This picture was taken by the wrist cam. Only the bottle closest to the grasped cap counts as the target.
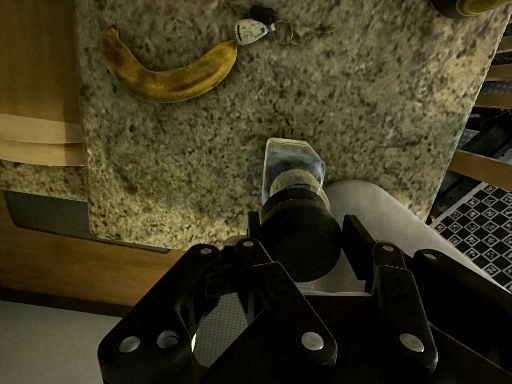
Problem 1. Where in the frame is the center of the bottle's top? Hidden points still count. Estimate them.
[300, 212]
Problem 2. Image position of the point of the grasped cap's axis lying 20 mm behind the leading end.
[297, 233]
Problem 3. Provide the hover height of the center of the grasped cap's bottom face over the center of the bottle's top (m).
0.0054
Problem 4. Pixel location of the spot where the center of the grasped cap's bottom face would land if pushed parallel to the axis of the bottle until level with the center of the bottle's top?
[293, 213]
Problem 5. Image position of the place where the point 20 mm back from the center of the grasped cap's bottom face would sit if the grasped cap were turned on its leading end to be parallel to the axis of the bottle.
[296, 229]
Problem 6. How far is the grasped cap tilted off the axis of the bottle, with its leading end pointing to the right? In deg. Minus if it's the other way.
0
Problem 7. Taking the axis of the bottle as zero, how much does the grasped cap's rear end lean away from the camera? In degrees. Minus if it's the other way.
10
